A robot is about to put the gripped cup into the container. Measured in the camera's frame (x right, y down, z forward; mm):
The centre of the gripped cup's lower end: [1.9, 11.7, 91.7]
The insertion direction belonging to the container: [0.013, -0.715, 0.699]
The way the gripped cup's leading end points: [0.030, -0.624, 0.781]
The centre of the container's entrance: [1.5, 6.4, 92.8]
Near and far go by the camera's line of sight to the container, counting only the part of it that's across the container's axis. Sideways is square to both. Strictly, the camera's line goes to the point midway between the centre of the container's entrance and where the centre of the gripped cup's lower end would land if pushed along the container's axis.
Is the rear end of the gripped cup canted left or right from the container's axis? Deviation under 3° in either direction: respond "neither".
neither

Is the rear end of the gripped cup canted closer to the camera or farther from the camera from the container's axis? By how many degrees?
7.0° closer

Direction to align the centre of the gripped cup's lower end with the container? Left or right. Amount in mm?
0.3 mm left

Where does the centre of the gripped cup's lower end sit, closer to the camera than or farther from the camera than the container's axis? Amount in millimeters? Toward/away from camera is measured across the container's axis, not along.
2.9 mm farther
